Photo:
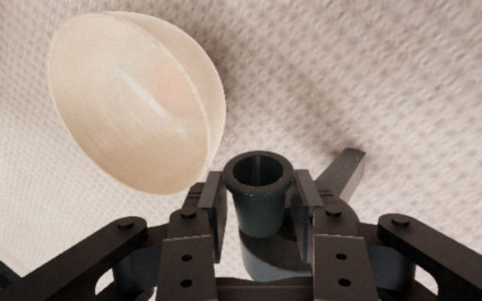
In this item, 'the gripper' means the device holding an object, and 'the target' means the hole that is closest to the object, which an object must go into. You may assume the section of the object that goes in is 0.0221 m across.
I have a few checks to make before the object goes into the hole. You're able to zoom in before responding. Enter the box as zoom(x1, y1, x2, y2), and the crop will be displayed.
zoom(160, 81, 380, 301)
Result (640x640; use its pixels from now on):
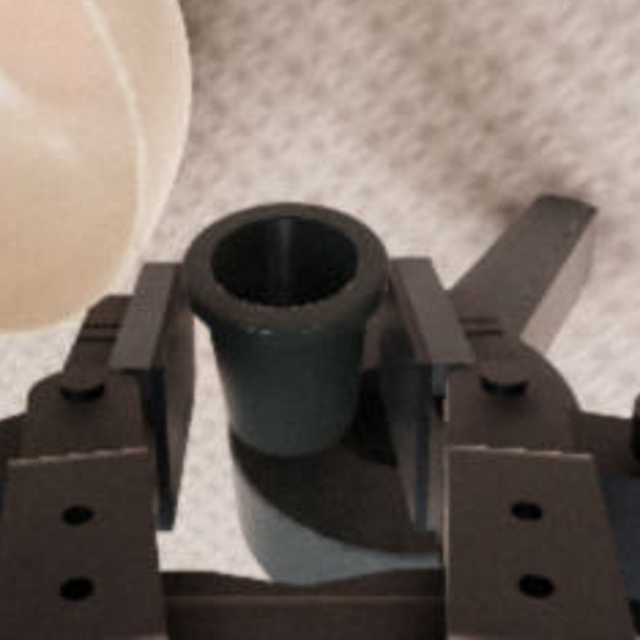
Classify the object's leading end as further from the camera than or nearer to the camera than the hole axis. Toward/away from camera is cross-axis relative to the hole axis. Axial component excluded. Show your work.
Leading end at [291, 411], hole at [402, 413]
Gap along the axis ≈ 5.7 mm
Pushed straight in, it lands at [293, 437]
Its miss has a component of 22.2 px nearer to the camera
Scale that way ≈ 4.39 px/mm
Offset = 22.2 / 4.39 = 5.1 mm
So: nearer
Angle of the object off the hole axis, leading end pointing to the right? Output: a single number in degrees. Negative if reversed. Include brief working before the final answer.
Leading end at [291, 411]
30 mm back along its center line: [284, 261]
If it were straight, that would be at [278, 256]
The difference has a component of 5.8 px to the right
At about 7.0 px/mm, that's 5.8 / 7.0 = 0.8 mm
Its back end leans asin(0.8 / 30) = 2° that way, so its leading end points to the left
So: -2
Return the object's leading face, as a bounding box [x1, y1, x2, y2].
[226, 366, 355, 461]
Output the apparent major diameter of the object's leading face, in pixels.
129
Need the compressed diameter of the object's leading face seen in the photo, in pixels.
94
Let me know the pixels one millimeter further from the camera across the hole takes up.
4.3
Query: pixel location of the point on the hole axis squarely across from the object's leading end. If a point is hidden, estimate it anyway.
[402, 386]
